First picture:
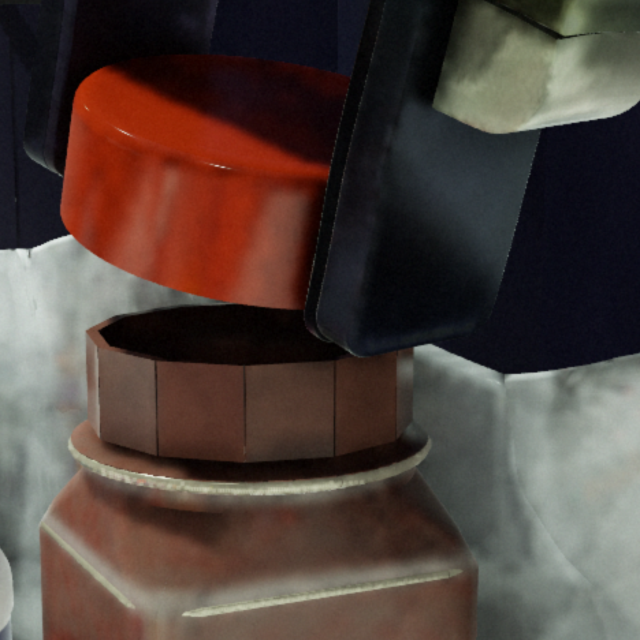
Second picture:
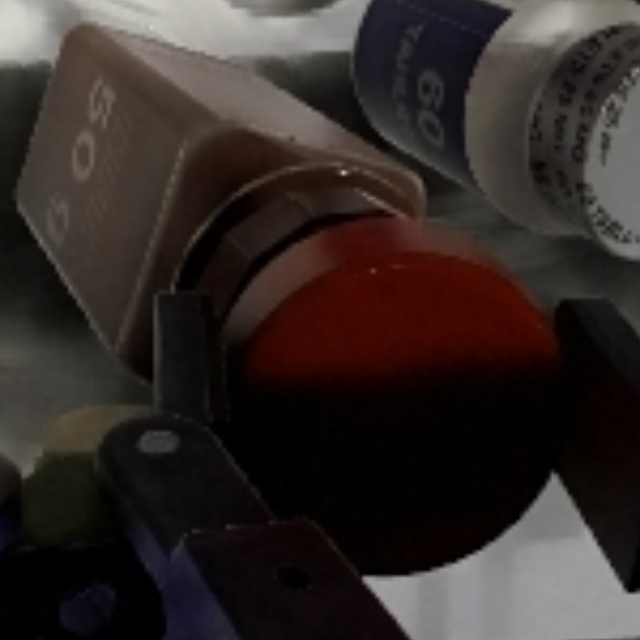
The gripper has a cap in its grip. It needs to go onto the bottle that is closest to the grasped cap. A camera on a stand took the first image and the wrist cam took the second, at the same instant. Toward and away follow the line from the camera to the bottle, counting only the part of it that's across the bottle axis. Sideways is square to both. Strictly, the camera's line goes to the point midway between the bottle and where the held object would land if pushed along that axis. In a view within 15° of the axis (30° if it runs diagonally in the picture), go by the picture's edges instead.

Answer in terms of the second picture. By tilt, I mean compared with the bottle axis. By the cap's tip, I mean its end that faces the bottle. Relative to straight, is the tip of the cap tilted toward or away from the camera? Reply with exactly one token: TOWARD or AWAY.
AWAY
